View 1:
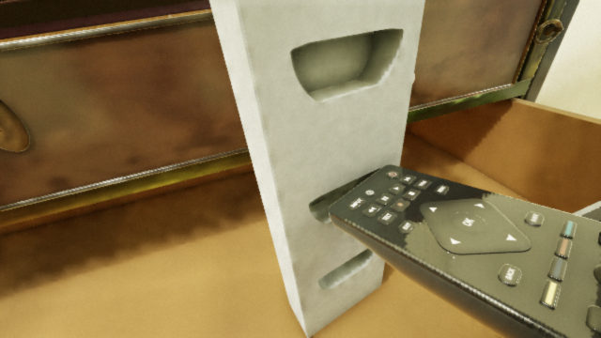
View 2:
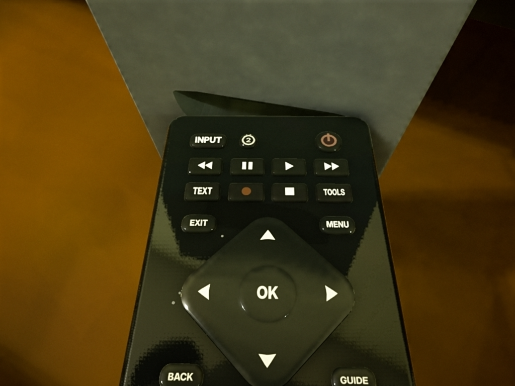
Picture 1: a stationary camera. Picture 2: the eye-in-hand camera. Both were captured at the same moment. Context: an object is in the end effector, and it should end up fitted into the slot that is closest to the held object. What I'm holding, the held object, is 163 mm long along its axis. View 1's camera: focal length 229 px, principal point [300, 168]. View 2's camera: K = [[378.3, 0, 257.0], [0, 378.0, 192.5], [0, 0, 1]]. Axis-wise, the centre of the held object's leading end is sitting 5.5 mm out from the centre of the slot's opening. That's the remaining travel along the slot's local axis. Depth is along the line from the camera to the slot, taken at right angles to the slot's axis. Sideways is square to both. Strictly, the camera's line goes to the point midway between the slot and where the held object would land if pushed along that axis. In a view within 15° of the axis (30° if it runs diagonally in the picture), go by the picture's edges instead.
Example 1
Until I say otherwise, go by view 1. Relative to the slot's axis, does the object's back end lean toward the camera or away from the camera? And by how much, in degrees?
away, 2°
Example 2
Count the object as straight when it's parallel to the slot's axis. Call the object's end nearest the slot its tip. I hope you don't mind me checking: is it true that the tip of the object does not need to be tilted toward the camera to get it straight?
Yes
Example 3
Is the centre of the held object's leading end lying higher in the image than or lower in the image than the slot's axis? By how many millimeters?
higher, 3.0 mm
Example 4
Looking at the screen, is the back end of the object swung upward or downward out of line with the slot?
upward
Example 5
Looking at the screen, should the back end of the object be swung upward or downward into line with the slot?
downward
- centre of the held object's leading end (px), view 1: [360, 197]
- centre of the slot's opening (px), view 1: [350, 196]
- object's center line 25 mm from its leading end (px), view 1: [402, 215]
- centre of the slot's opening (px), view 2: [265, 126]
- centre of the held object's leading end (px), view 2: [268, 137]
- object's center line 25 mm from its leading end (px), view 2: [267, 209]
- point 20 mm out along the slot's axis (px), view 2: [251, 181]
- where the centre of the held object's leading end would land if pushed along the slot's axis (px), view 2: [271, 122]
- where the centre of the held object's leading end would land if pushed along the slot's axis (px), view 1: [353, 192]
